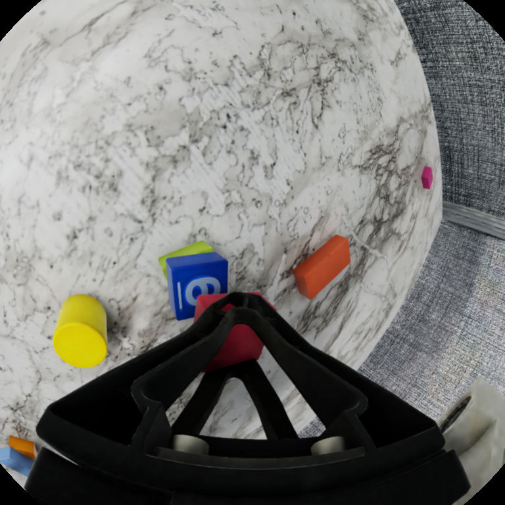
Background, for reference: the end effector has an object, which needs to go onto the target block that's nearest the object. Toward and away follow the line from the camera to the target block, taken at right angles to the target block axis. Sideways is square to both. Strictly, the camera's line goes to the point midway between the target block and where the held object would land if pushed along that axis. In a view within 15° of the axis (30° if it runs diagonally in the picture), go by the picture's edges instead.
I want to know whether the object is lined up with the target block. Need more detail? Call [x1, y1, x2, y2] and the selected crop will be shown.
[130, 240, 270, 380]
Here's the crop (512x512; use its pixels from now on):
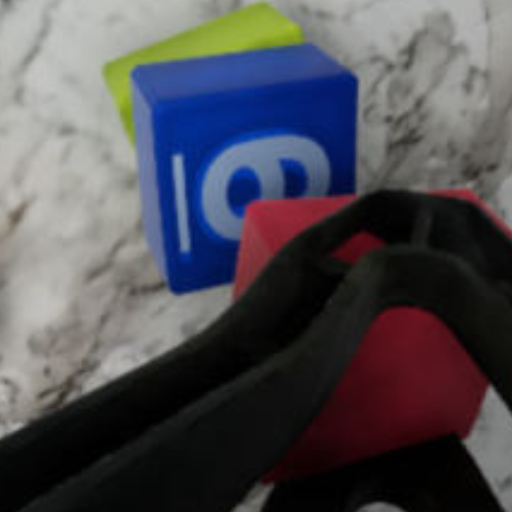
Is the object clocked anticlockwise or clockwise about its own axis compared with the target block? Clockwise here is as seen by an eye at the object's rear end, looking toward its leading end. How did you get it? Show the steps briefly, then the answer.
Across its leading end, its midline runs from (227, 307) to (441, 282)
Matched to the target block, that would run from (227, 322) to (444, 268)
So it's rolled about 9° clockwise
Final answer: Clockwise
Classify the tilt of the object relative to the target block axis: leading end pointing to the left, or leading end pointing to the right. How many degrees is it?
Right, 4°
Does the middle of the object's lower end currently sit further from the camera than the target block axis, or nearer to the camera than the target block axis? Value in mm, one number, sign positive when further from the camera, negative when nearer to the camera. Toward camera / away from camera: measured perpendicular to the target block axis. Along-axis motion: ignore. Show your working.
Leading end at (341, 295), target block at (263, 189)
Gap along the axis ≈ 20.2 mm
Pushed straight on, it lands at (279, 218)
Its miss has a component of 32.9 px further from the camera
Scale that way ≈ 5.82 px/mm
Offset = 32.9 / 5.82 = 5.7 mm
Final answer: 5.7
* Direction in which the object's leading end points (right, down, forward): [-0.50, -0.39, 0.77]
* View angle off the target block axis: 35°
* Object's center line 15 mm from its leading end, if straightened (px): (401, 366)
